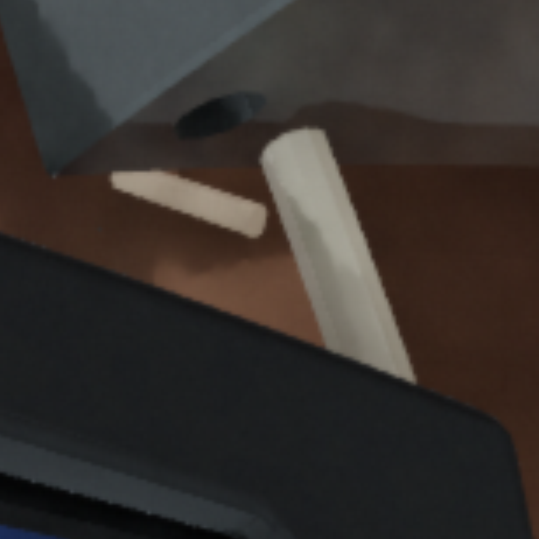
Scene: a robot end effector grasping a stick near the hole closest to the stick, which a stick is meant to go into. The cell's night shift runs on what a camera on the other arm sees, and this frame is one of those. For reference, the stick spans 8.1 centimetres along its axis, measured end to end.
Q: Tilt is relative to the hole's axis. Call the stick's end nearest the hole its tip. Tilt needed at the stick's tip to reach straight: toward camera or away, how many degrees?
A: Toward, 8°
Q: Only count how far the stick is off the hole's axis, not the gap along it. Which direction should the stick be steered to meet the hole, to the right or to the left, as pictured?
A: It should be steered to the left.
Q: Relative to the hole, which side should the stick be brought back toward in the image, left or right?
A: Left
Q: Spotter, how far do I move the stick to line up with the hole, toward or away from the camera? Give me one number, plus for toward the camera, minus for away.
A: +2.2 mm
